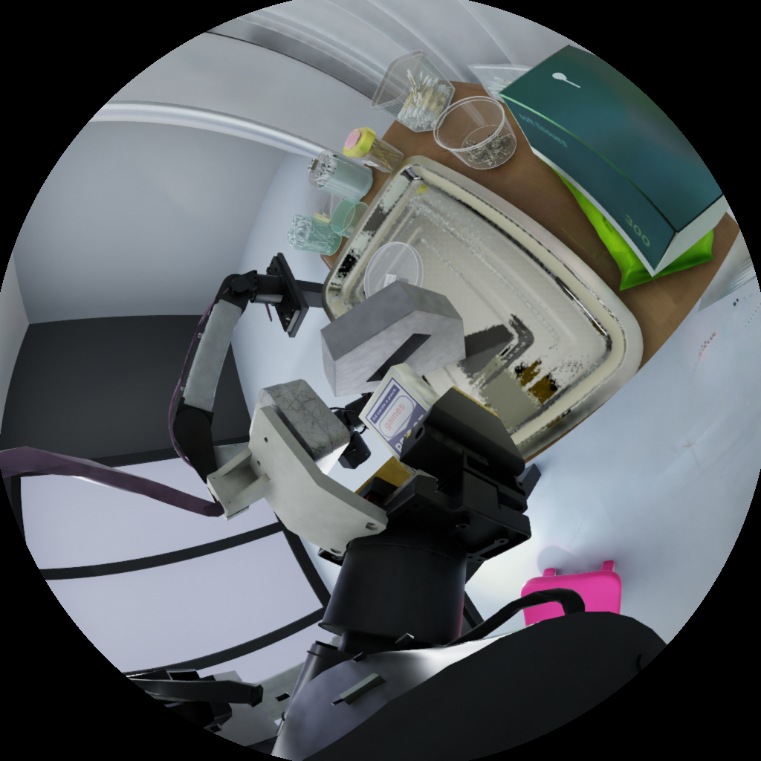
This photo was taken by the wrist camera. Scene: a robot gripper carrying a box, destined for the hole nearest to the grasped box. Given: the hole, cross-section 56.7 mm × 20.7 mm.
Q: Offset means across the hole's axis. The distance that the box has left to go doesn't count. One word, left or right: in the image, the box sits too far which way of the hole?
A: left
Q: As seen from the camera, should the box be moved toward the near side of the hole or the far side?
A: near
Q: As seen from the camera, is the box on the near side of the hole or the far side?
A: far
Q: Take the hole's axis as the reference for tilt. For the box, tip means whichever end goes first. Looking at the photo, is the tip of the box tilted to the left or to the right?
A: To the left.
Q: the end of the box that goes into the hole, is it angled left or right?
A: left
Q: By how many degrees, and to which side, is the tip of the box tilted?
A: 16° to the left
